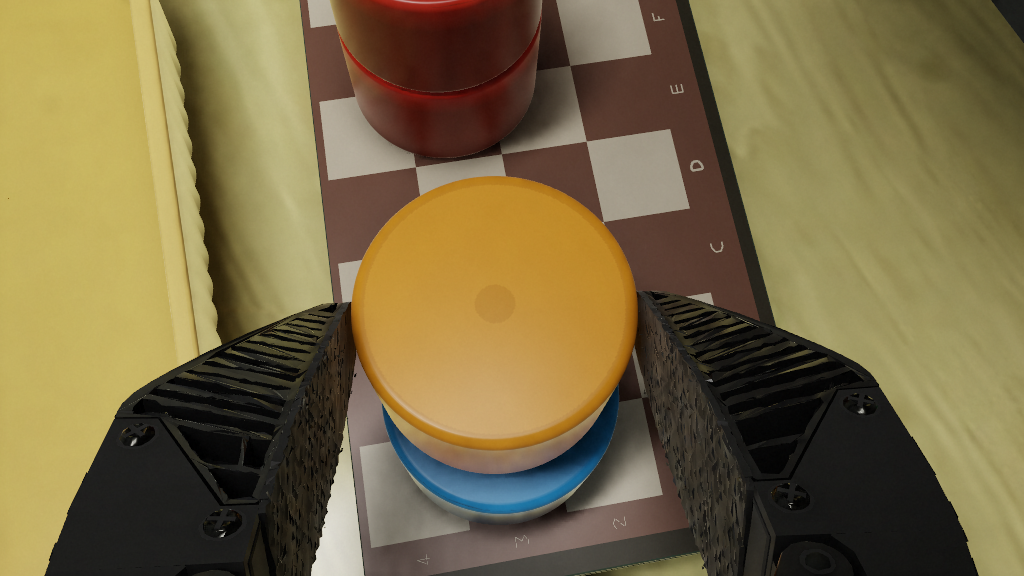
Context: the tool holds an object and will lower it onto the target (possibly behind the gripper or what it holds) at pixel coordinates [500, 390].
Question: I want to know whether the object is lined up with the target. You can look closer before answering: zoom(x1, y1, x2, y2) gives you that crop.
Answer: zoom(160, 26, 710, 576)
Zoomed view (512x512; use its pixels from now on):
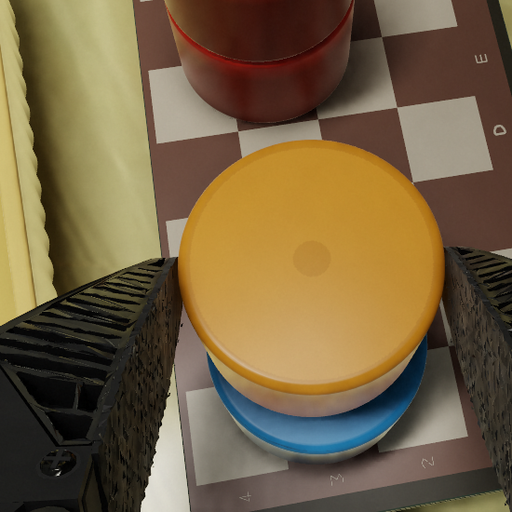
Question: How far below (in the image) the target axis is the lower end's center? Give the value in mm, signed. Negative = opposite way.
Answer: -7.4
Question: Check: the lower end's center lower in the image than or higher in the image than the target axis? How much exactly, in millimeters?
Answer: Higher, 7.4 mm
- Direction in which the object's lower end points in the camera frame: [-0.02, 0.32, 0.95]
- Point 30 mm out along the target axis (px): (319, 308)
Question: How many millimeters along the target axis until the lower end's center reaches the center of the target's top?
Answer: Can't tell exactly from nearly end-on: roughly 0 to 8 mm. A look from the side would help.
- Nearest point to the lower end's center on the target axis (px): (317, 335)
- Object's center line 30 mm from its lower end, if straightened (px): (312, 268)
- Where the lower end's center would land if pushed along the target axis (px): (311, 309)
